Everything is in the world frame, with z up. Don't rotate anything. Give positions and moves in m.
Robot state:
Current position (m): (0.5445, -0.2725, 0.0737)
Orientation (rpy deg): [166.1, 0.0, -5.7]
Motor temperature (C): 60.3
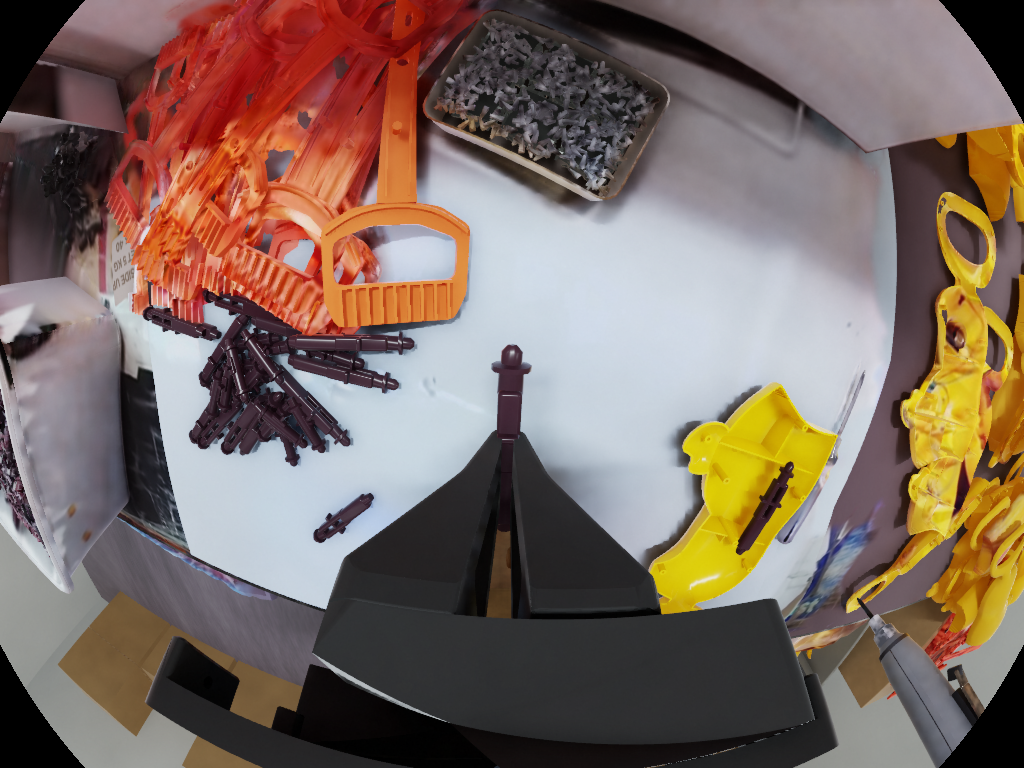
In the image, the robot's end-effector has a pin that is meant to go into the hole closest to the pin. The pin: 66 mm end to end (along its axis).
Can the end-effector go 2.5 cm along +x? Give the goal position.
(0.5695, -0.2725, 0.0737)
